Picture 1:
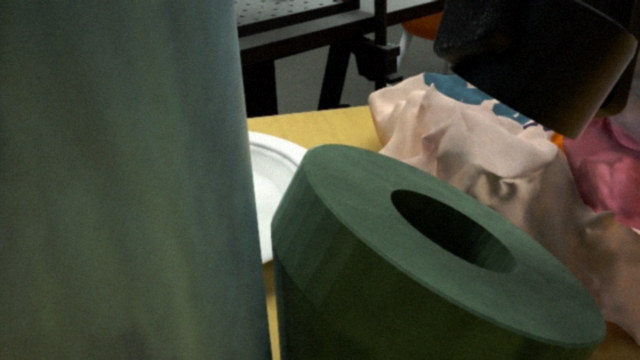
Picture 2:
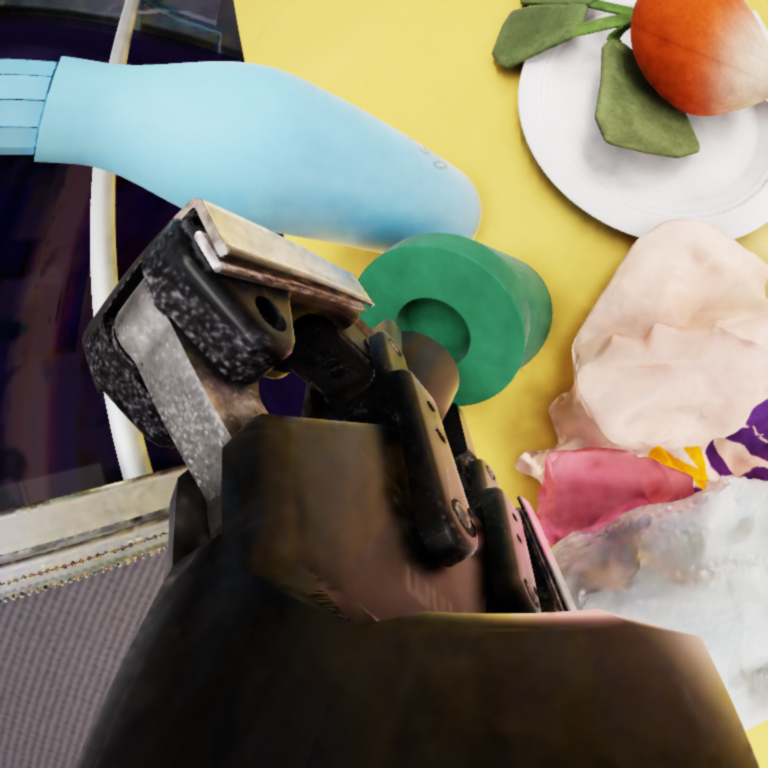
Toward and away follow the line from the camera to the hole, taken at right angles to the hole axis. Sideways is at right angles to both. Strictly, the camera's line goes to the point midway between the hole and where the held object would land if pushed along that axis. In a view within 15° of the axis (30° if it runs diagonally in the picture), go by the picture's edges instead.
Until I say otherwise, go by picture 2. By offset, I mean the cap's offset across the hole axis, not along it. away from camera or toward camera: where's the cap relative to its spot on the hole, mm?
toward camera, 6.2 mm
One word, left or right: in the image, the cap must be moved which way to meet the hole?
left
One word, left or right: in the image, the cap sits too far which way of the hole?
right
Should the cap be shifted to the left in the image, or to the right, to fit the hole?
It should be shifted to the left.
